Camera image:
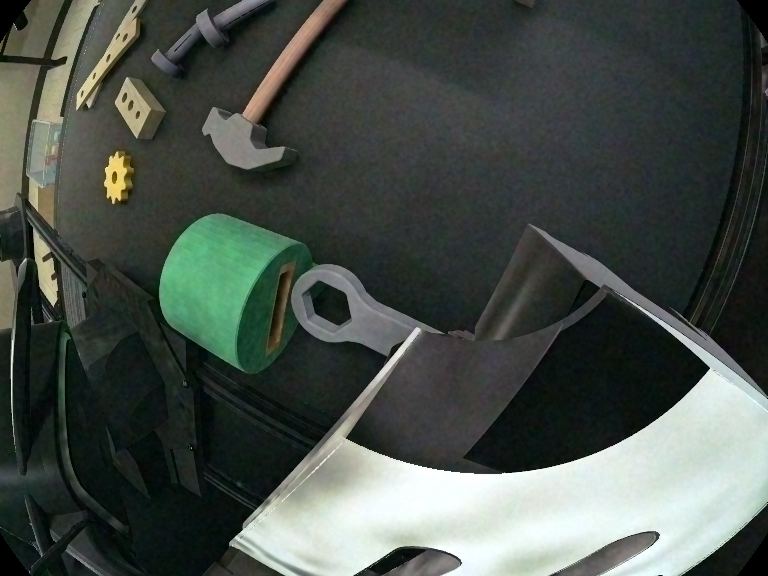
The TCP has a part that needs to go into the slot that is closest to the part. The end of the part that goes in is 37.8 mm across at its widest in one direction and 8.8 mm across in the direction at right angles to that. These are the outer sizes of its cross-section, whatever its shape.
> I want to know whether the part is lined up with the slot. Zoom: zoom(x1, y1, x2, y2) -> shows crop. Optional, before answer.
zoom(210, 180, 440, 410)
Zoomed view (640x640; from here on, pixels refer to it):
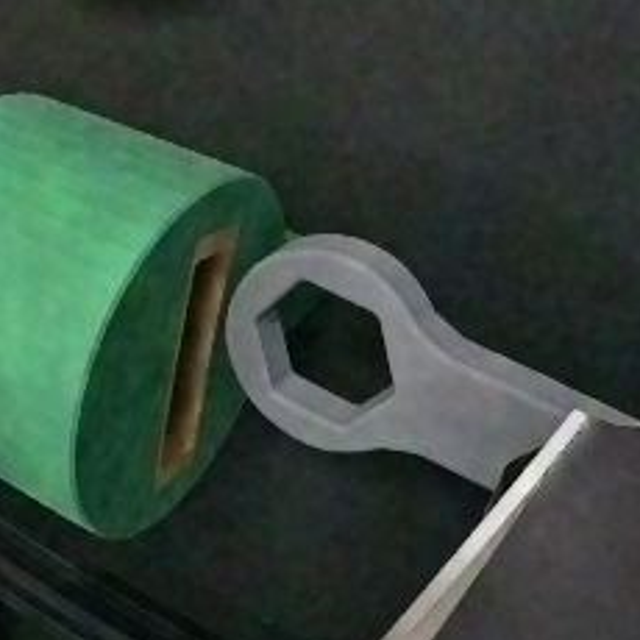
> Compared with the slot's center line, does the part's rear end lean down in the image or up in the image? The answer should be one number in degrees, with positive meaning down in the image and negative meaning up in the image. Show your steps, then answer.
Leading end at (238, 302)
50 mm back along its center line: (497, 426)
If it were straight, that would be at (503, 412)
The difference has a component of 14.9 px down in the image
At about 6.03 px/mm, that's 14.9 / 6.03 = 2.5 mm
Its rear end leans asin(2.5 / 50) = 3° that way, so its leading end points up in the image
Answer: +3
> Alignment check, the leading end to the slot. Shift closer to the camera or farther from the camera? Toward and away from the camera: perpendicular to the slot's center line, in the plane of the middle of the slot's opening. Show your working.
Leading end at (238, 302), slot at (193, 363)
Gap along the axis ≈ 1.7 mm
Pushed straight in, it lands at (230, 298)
Its miss has a component of 8.8 px farther from the camera
Scale that way ≈ 2.21 px/mm
Offset = 8.8 / 2.21 = 4.0 mm
Answer: Closer
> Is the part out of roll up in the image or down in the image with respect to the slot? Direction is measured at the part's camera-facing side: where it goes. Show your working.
Across its leading end, its midline runs from (231, 336) to (247, 266)
Matched to the slot, that would run from (228, 338) to (249, 265)
So it's rolled about 7° down in the image
Answer: Down
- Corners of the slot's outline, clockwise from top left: (196, 262), (232, 245), (192, 446), (158, 473)
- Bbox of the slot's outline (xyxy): [158, 245, 232, 473]
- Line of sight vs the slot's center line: 67 degrees
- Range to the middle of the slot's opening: 15.2 cm
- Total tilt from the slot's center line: 3 degrees
